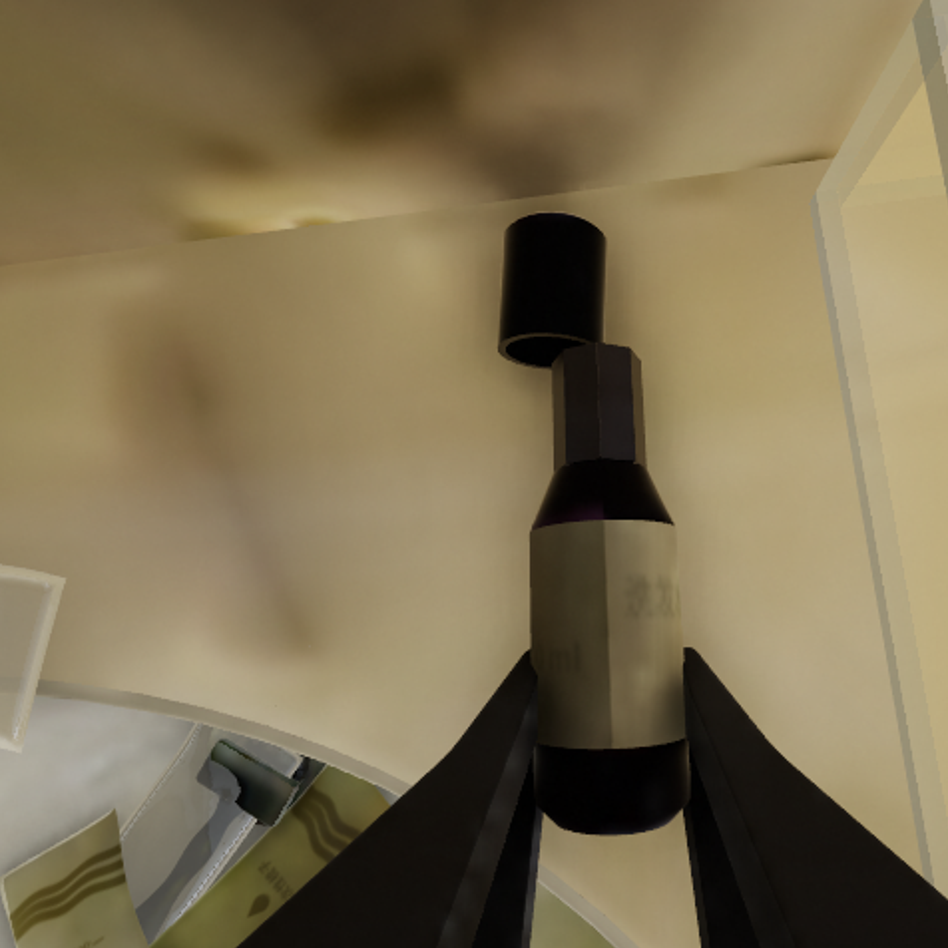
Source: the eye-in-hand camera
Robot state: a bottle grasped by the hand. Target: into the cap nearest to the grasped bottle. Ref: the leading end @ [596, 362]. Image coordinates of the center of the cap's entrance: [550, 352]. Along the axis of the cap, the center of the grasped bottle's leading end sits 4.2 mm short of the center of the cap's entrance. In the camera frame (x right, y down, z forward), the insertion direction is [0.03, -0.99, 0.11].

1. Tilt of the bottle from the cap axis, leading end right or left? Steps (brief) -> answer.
Leading end at [596, 362]
50 mm back along its center line: [606, 638]
If it were straight, that would be at [587, 636]
The difference has a component of 16.8 px right
At about 5.79 px/mm, that's 16.8 / 5.79 = 2.9 mm
Its back end leans asin(2.9 / 50) = 3° that way, so its leading end points left
Answer: Left
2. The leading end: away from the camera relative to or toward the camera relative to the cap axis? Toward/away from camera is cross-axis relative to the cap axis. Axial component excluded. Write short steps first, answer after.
Leading end at [596, 362], cap at [550, 352]
Gap along the axis ≈ 4.2 mm
Pushed straight in, it lands at [597, 340]
Its miss has a component of 14.1 px toward the camera
Scale that way ≈ 1.81 px/mm
Offset = 14.1 / 1.81 = 7.8 mm
Answer: Toward
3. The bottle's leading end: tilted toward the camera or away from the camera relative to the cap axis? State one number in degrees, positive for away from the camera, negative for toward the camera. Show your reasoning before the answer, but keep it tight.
If it were straight, the bottle would be seen about 71° from end-on
It's seen about 65° from end-on
Its back end leans 71 - 65 = 6° toward the camera, so its leading end points away from the camera
Answer: 6
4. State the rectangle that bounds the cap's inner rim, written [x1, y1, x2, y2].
[506, 336, 595, 367]
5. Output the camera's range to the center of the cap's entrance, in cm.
12.6 cm
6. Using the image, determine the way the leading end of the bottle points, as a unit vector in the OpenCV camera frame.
[-0.03, -0.98, 0.22]
